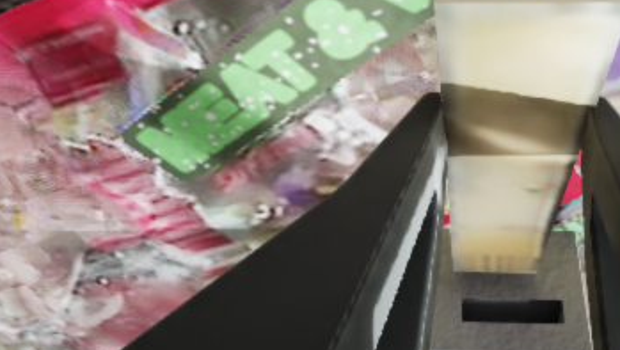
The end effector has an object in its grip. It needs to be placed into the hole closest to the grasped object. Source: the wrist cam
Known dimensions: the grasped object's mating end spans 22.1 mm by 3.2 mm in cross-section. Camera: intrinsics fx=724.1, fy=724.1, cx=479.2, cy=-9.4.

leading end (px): [494, 267]
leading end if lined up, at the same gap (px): [513, 306]
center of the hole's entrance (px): [512, 310]

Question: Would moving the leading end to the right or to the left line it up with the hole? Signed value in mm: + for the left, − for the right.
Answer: -5.6

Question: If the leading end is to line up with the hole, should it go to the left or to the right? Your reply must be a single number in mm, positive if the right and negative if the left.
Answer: 5.6

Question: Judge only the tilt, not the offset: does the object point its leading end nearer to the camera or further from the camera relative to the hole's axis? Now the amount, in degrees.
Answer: 25° further

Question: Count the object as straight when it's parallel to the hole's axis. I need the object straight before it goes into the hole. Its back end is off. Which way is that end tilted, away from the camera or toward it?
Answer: Toward the camera.

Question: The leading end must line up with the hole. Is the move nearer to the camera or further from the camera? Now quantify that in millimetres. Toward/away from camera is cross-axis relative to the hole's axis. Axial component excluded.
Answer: 11.0 mm nearer

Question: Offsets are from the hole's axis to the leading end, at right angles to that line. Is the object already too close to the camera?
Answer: No

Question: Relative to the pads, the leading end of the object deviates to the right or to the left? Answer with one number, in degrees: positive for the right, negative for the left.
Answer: -2
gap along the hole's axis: 1.7 mm
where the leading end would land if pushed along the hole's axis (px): [494, 271]
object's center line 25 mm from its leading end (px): [497, 241]
